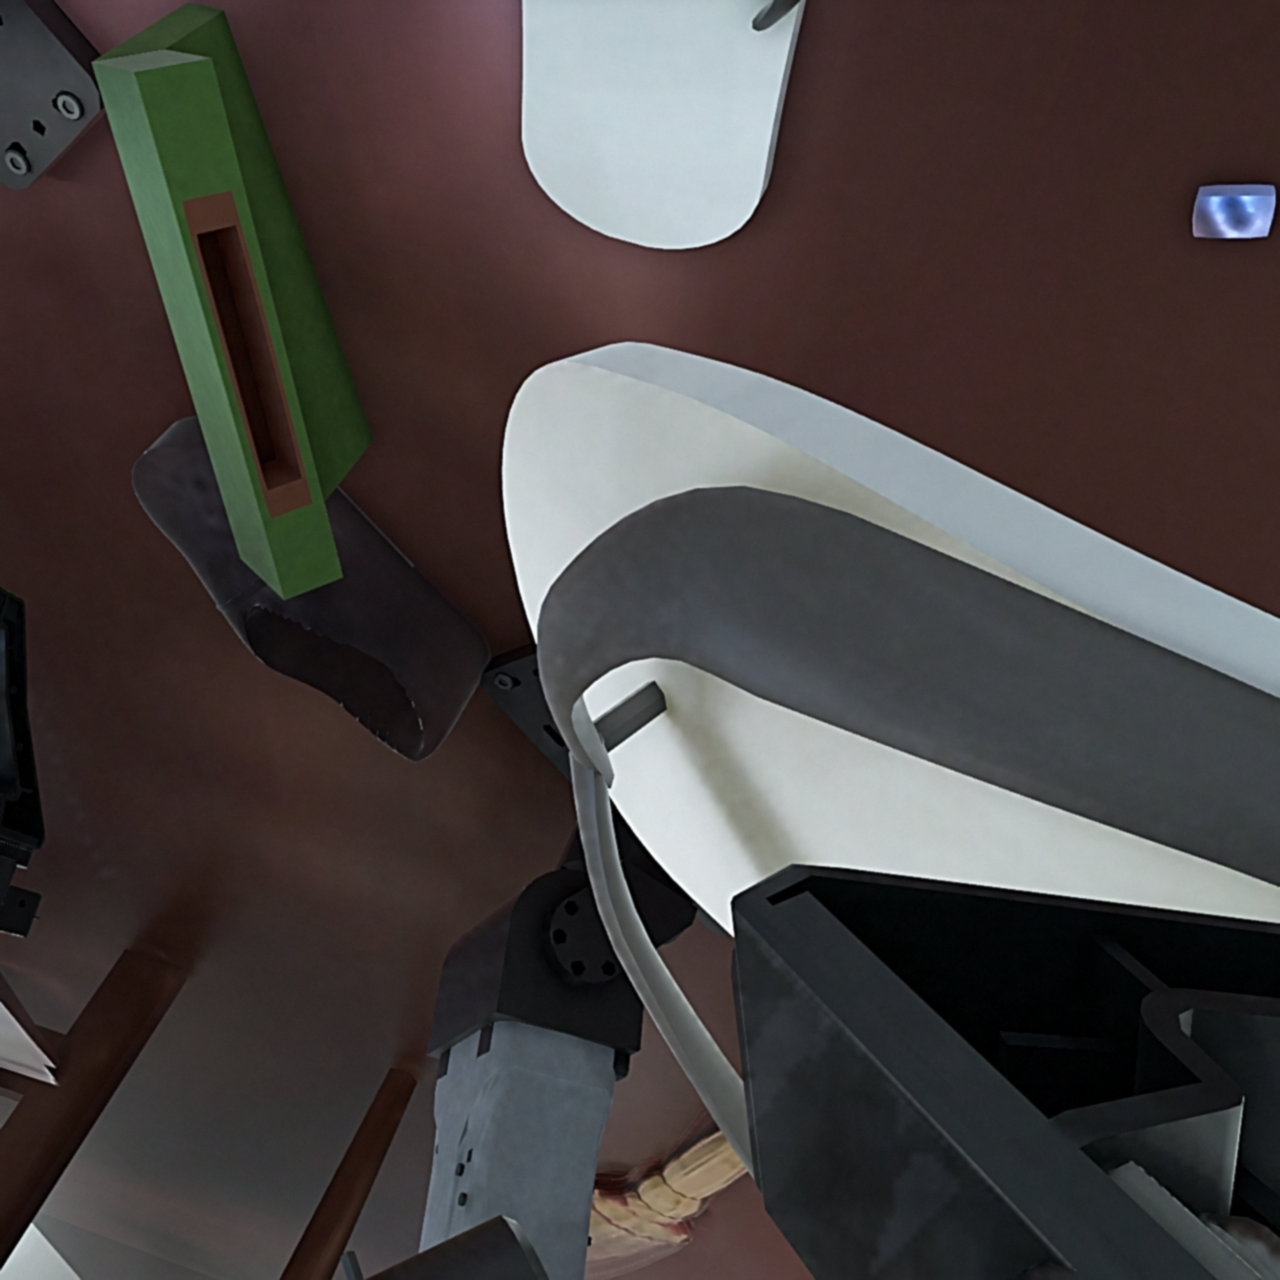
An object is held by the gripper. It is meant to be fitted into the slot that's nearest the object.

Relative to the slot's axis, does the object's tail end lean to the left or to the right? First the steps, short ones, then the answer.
Leading end at (539, 560)
50 mm back along its center line: (669, 640)
If it were straight, that would be at (691, 659)
The difference has a component of 21.6 px to the left
At about 4.93 px/mm, that's 21.6 / 4.93 = 4.4 mm
Its tail end leans asin(4.4 / 50) = 5° that way, so its leading end points to the right
Final answer: Left

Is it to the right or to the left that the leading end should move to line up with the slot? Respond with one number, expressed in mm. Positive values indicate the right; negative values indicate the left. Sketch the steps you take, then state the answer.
Leading end at (539, 560), slot at (252, 364)
Gap along the axis ≈ 182.3 mm
Pushed straight in, it lands at (223, 353)
Its miss has a component of 27.7 px to the left
Scale that way ≈ 3.23 px/mm
Offset = 27.7 / 3.23 = 8.6 mm
Final answer: +8.6

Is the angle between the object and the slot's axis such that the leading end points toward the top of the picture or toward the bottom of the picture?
Down

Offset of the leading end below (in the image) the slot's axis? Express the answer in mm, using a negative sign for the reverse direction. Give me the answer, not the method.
-4.7
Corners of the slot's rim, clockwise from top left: (195, 234), (236, 224), (302, 478), (267, 490)
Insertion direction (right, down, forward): [-0.58, -0.39, 0.71]
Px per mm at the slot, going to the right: 3.2
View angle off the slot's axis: 24 degrees
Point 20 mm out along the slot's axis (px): (277, 379)
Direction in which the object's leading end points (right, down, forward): [-0.51, -0.32, 0.80]
